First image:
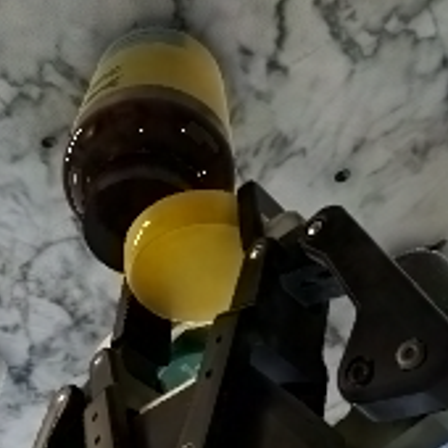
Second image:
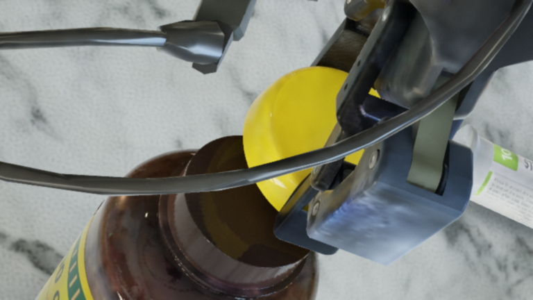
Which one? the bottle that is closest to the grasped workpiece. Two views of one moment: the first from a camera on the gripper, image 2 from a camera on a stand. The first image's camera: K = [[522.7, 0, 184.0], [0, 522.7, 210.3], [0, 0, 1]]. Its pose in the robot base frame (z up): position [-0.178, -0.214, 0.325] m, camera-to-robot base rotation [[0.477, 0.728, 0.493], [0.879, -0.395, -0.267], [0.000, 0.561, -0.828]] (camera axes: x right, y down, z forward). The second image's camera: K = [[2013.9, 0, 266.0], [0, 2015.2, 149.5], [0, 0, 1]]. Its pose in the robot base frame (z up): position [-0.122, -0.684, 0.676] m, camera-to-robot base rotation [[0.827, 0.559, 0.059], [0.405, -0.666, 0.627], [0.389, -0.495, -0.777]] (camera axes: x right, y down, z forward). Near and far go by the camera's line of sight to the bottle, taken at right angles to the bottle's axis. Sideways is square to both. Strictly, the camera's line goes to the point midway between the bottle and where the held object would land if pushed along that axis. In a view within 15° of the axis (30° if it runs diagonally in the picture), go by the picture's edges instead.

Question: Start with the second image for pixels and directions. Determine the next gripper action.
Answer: Swing the grasped workpiece's rear end 7° to the left, pivoting on its leading end. Shift the grasped workpiece 7.3 mm to the left and 20.6 mm toward the viewer. Then guide it straight on.
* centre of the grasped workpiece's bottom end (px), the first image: (199, 248)
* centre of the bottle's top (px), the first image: (144, 231)
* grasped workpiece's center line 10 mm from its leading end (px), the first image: (202, 267)
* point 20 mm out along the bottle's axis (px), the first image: (140, 263)
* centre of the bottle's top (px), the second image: (254, 200)
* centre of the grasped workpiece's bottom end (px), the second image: (318, 158)
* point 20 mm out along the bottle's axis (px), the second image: (279, 170)
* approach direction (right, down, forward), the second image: [-0.39, 0.49, 0.78]
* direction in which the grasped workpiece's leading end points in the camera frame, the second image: [-0.49, 0.43, 0.76]
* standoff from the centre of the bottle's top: 12.0 mm
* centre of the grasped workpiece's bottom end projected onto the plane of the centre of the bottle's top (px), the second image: (303, 176)
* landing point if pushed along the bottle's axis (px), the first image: (199, 229)
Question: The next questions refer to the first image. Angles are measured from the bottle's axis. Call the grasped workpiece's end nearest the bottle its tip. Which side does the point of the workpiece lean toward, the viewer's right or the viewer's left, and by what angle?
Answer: The viewer's left, 4°
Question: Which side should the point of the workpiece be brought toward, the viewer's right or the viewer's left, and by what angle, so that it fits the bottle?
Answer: The viewer's right, 4°
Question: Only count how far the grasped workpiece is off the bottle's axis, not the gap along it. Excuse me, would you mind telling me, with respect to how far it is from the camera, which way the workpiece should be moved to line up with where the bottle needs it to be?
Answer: Farther from the camera
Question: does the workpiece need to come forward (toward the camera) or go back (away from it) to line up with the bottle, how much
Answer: back, 1.7 mm
